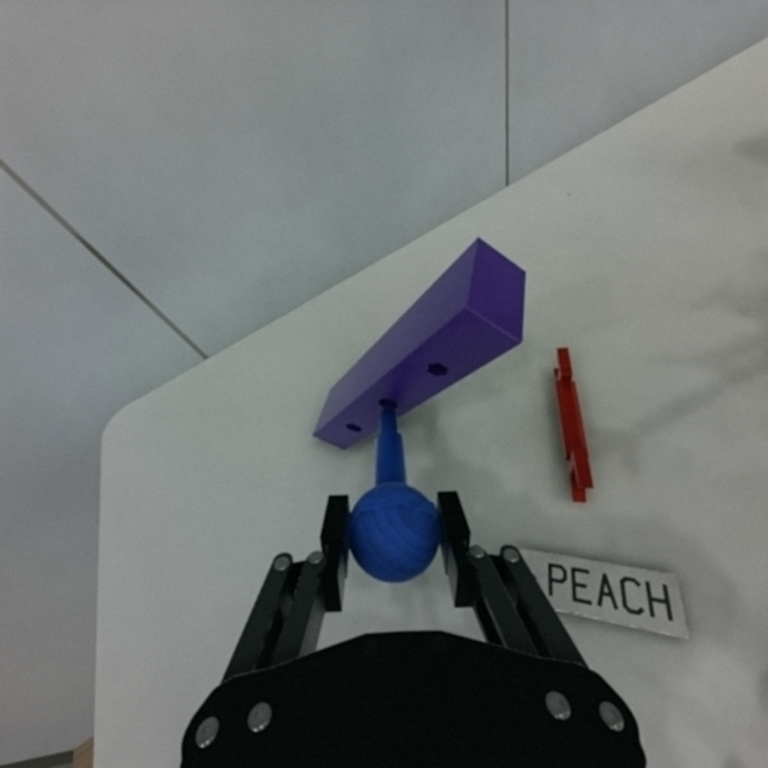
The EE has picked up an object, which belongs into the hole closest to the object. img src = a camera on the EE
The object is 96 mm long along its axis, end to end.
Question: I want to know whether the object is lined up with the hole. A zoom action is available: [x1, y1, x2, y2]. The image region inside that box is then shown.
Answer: [310, 390, 410, 490]
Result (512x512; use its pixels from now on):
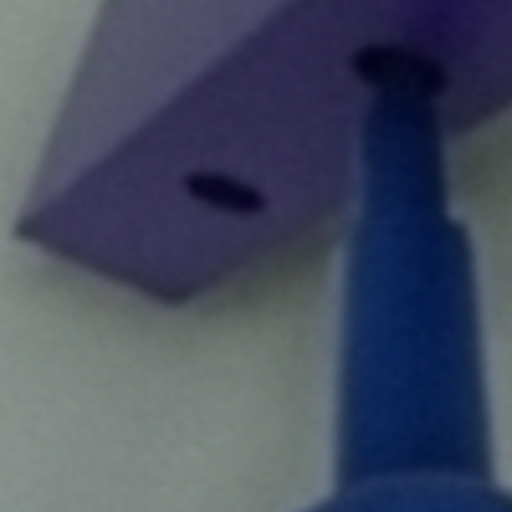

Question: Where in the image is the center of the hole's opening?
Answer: (399, 71)

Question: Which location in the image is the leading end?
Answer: (399, 86)

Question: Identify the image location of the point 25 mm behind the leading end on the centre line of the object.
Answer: (405, 235)

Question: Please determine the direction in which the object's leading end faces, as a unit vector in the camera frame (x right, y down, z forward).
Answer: [-0.02, -0.52, 0.85]

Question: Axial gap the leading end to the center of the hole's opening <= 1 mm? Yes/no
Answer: yes

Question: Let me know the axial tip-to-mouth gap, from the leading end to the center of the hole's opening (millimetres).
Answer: 0.9

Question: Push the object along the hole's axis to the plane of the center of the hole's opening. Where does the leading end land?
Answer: (401, 79)

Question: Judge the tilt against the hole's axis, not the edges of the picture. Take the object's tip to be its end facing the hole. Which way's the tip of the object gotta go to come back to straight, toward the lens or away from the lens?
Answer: Toward

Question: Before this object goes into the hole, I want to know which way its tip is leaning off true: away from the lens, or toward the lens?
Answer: Away from the lens

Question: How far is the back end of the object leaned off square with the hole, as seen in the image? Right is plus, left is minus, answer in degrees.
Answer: 10°

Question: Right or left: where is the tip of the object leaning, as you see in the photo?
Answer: left
